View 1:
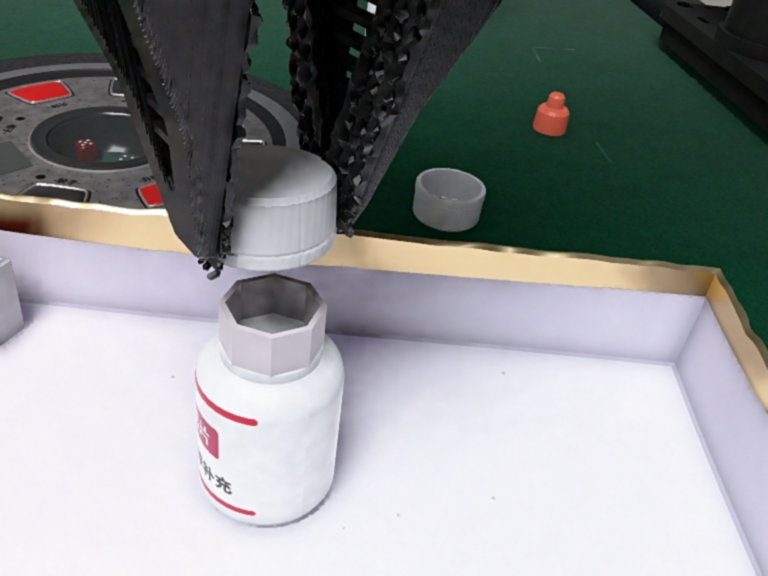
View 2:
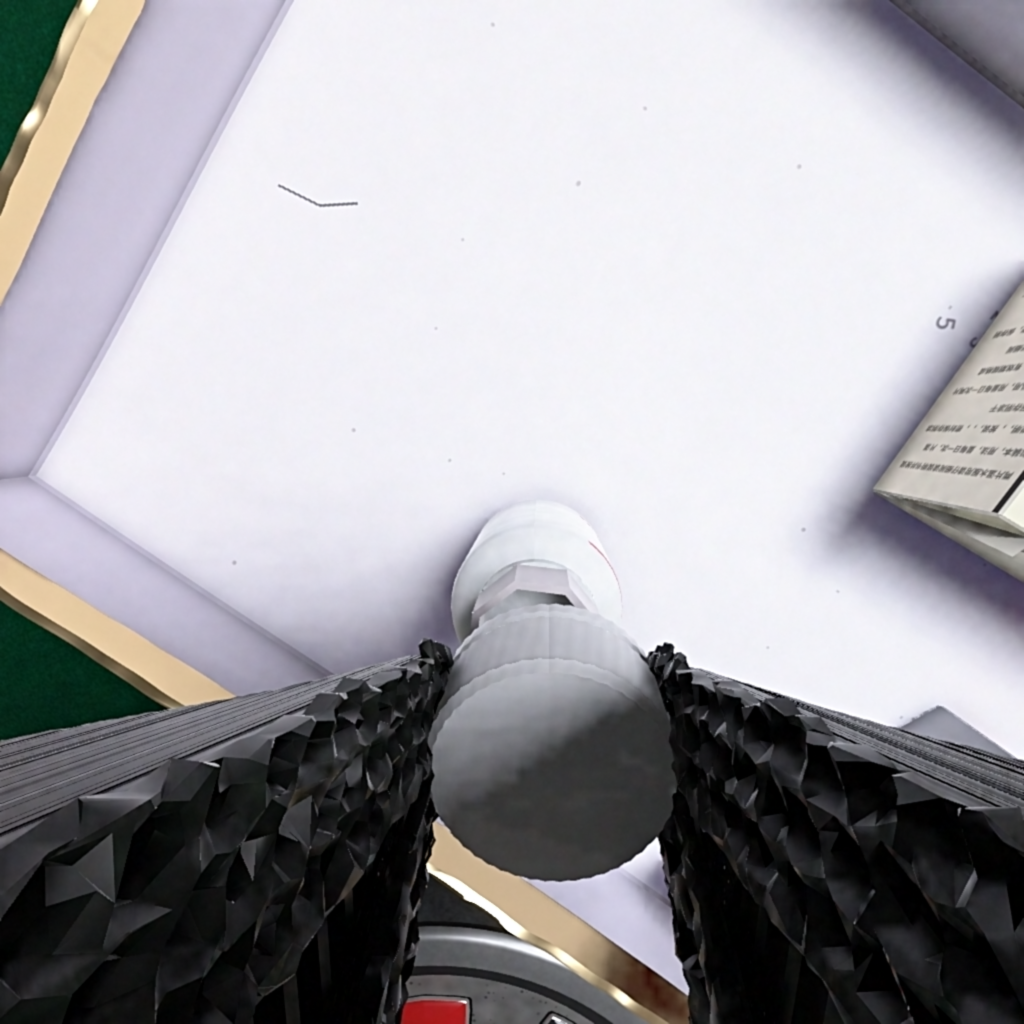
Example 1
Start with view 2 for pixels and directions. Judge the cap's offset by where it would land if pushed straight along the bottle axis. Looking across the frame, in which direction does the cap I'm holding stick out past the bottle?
To the right.

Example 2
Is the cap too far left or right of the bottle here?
right

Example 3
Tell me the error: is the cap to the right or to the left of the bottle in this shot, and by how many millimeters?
To the right, 2 millimeters

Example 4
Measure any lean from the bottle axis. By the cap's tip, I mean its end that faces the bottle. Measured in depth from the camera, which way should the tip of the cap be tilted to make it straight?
Away from the camera

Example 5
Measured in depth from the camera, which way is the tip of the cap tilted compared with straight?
Toward the camera
